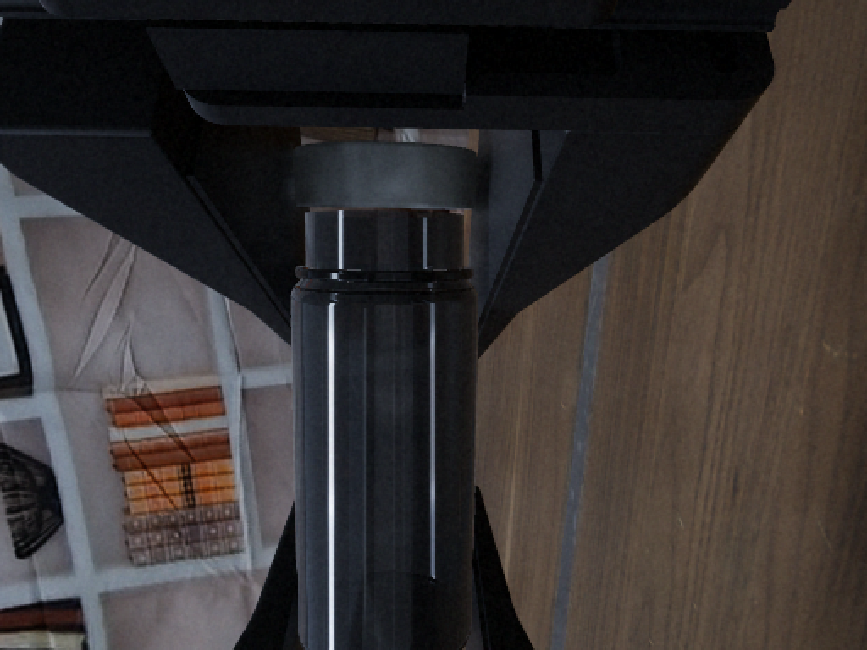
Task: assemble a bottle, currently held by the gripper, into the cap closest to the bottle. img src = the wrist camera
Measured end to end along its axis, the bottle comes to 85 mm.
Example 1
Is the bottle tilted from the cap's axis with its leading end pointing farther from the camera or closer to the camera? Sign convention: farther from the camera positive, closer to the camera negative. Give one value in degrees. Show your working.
Leading end at [385, 214]
50 mm back along its center line: [385, 464]
If it were straight, that would be at [385, 459]
The difference has a component of 5.0 px closer to the camera
At about 1.95 px/mm, that's 5.0 / 1.95 = 2.6 mm
Its back end leans asin(2.6 / 50) = 3° that way, so its leading end points farther from the camera
Answer: 3
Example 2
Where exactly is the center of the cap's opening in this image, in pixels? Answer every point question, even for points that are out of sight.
[385, 207]
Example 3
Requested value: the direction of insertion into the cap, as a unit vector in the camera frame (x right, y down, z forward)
[0.01, -0.98, -0.18]
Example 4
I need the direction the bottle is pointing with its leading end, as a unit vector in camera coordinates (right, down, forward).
[0.01, -0.99, -0.13]
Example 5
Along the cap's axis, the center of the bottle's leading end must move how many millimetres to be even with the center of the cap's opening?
1.3 mm
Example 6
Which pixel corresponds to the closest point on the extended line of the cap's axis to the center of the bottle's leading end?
[385, 214]
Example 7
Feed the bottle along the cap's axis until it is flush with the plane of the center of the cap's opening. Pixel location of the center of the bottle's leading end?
[385, 207]
